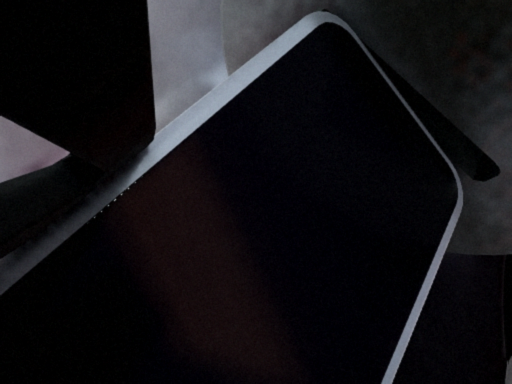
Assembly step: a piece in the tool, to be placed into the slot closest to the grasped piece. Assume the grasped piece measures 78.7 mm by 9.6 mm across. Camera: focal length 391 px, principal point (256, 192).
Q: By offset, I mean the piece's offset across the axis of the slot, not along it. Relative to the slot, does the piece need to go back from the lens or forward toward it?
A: Forward toward the lens, 1.8 mm.

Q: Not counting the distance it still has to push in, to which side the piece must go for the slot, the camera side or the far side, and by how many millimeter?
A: To the camera side, 1.8 mm.

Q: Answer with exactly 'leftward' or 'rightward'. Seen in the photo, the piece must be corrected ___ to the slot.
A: rightward

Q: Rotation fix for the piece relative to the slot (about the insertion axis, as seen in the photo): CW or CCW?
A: CCW

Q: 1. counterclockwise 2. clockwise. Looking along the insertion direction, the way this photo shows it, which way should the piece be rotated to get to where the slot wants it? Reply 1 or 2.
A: 1

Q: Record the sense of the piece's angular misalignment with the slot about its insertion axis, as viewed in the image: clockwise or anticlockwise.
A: clockwise
